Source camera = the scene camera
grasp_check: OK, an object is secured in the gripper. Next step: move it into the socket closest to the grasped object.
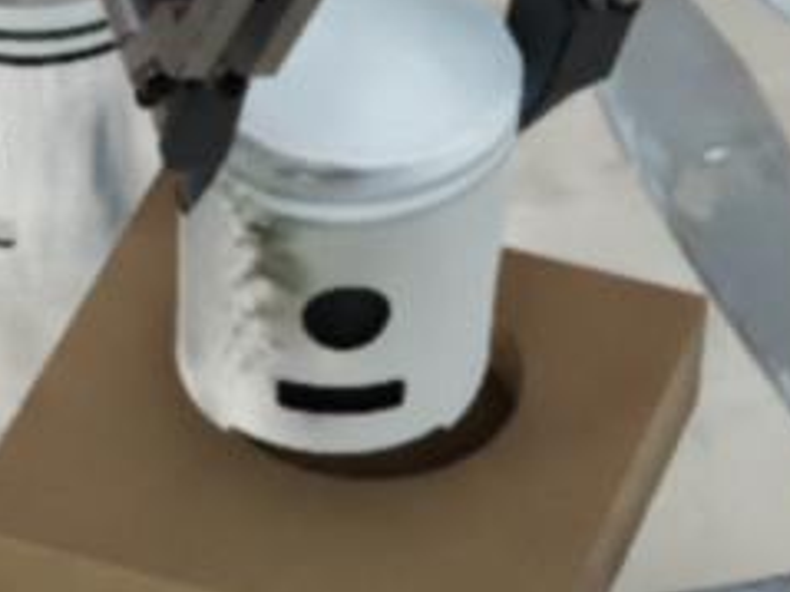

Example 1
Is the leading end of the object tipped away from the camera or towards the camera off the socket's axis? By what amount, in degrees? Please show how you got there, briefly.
Leading end at (330,354)
50 mm back along its center line: (346,140)
If it were straight, that would be at (339,138)
The difference has a component of 1.8 px towards the camera
At about 3.67 px/mm, that's 1.8 / 3.67 = 0.5 mm
Its top leans asin(0.5 / 50) = 1° that way, so its leading end points away from the camera
=> 1° away
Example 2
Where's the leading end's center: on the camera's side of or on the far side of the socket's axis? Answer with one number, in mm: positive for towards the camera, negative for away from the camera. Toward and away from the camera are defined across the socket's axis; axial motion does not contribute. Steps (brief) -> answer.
Leading end at (330,354), socket at (366,370)
Gap along the axis ≈ 9.5 mm
Pushed straight in, it lands at (329,394)
Its miss has a component of 25.4 px towards the camera
Scale that way ≈ 3.69 px/mm
Offset = 25.4 / 3.69 = 6.9 mm
=> 6.9
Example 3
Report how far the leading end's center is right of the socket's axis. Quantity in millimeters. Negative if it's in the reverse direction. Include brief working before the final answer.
Leading end at (330,354), socket at (366,370)
Gap along the axis ≈ 9.5 mm
Pushed straight in, it lands at (329,394)
Its miss has a component of 36.5 px left
Scale that way ≈ 5.54 px/mm
Offset = 36.5 / 5.54 = 6.6 mm
=> -6.6
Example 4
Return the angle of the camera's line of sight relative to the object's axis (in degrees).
48
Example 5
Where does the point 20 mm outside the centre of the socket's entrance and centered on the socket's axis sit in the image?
(370,286)
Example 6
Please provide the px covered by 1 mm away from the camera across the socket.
3.7
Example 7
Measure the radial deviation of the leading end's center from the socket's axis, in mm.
9.5
